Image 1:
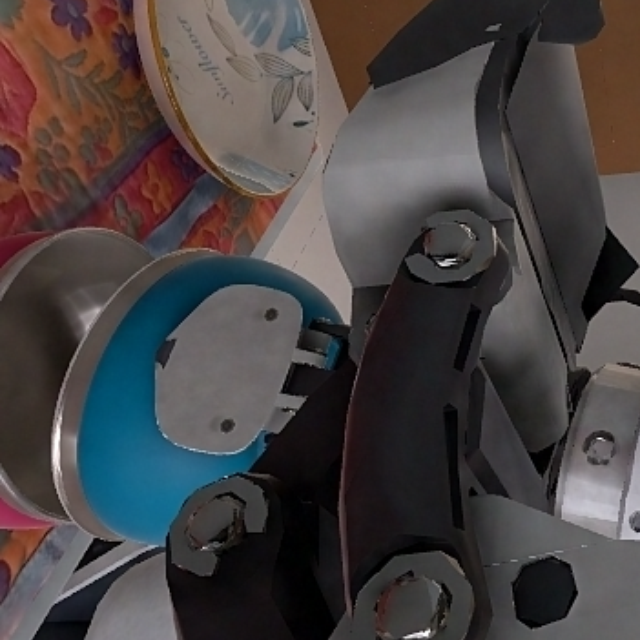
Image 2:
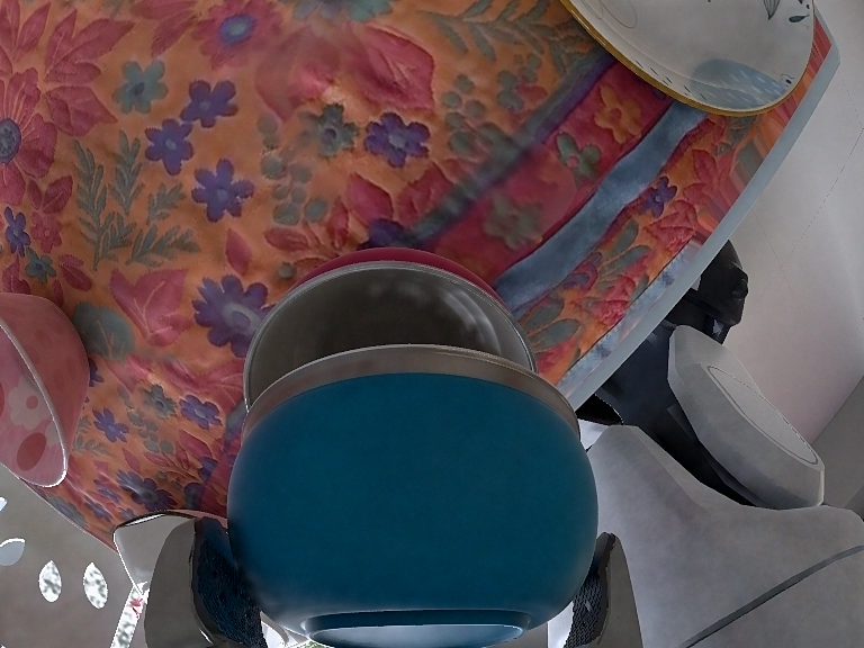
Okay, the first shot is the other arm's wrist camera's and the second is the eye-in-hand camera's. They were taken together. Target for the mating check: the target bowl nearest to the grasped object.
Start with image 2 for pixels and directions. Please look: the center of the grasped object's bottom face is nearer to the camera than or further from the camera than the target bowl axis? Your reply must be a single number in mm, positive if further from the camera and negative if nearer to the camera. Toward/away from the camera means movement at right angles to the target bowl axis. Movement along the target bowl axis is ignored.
9

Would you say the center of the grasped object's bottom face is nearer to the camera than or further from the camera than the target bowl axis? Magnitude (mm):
Further, 9 mm

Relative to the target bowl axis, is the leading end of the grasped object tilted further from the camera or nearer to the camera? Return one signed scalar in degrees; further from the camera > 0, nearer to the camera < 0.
-13.9
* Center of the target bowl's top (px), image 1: [104, 370]
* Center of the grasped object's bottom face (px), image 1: [173, 388]
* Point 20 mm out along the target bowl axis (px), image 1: [152, 366]
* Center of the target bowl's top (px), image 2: [390, 413]
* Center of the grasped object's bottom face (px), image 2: [411, 472]
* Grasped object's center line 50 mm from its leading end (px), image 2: [415, 607]
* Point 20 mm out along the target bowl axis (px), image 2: [389, 445]
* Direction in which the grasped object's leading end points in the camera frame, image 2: [-0.05, -0.60, 0.80]
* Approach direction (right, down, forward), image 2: [-0.06, -0.39, 0.92]
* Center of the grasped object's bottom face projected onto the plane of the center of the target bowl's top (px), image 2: [410, 431]
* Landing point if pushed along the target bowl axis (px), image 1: [114, 394]

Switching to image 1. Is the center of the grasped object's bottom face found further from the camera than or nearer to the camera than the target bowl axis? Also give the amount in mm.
Further, 6 mm

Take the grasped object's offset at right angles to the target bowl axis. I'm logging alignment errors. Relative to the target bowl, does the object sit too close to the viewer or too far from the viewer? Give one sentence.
It sits too far from the viewer.

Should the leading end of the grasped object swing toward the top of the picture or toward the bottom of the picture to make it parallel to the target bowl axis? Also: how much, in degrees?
Down, 13.7°

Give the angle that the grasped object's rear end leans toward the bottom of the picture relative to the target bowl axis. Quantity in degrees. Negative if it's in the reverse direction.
13.7
